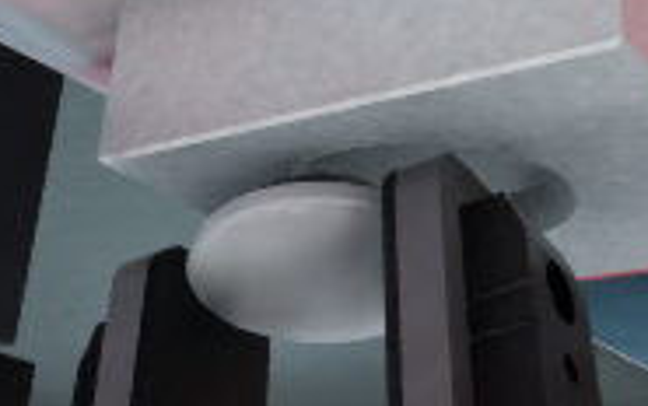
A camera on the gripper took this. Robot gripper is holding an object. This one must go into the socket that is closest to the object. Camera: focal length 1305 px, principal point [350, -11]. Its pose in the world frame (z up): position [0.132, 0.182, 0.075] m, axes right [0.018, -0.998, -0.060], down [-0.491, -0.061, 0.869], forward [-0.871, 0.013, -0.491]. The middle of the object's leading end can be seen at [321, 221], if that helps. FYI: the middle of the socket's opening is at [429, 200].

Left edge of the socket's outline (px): [284, 192]
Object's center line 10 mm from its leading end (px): [319, 298]
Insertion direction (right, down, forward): [0.06, -0.87, 0.49]
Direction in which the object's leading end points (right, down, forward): [0.00, -0.73, 0.68]
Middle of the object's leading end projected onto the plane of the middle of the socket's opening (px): [322, 200]

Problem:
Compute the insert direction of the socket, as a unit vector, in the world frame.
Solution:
[0.00, 0.00, -1.00]

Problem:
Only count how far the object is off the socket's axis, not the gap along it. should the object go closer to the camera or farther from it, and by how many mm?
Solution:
closer to the camera, 1.9 mm

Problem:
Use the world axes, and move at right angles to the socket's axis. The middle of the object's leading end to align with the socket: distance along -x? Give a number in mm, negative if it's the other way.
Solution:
-2.1

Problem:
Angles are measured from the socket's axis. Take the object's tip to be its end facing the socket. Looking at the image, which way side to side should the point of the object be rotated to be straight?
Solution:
Right

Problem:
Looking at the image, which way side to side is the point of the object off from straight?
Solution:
Left

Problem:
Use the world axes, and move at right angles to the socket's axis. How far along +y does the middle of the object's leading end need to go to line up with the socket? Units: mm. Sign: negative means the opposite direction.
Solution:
-12.3

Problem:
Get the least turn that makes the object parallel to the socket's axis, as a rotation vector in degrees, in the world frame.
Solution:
[-3, -13, 0]

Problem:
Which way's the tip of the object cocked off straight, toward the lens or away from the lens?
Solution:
Away

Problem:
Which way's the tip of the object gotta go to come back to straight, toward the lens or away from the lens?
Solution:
Toward
